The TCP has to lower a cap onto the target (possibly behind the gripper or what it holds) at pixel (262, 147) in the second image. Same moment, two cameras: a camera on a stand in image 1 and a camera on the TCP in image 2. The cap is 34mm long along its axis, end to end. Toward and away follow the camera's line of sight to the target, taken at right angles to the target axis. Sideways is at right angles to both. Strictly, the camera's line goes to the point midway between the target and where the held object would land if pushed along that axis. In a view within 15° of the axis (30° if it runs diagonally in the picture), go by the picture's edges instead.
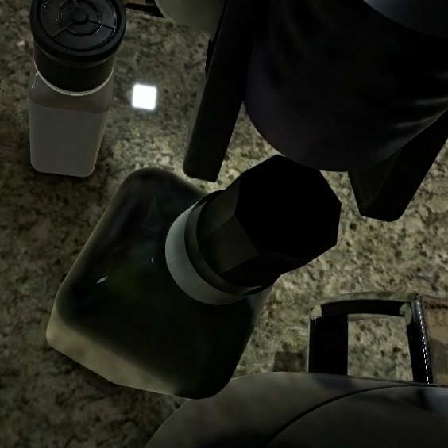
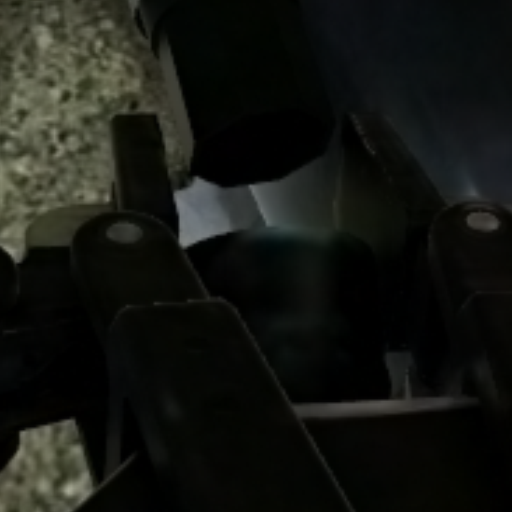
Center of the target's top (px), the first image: (289, 208)
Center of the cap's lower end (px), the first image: (328, 89)
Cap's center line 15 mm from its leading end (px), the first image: (368, 35)
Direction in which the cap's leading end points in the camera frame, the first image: [-0.03, 0.27, 0.96]
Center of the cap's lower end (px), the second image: (266, 272)
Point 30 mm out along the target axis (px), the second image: (310, 314)
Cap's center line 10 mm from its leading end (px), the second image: (272, 338)
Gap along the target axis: 27.0 mm
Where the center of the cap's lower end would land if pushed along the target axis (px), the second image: (223, 115)
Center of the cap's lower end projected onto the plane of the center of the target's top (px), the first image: (264, 151)
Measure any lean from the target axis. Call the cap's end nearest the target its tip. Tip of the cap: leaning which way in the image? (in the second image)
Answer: Right
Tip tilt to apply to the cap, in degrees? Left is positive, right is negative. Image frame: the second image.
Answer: +9°
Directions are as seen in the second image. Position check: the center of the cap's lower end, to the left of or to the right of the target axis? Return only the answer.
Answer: Left
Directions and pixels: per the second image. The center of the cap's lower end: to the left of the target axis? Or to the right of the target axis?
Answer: Left
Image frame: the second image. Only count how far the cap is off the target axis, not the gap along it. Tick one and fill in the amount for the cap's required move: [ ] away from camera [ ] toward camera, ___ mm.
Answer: Away from camera, 13.4 mm
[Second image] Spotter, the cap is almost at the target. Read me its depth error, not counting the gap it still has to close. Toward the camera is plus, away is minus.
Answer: +13.4 mm
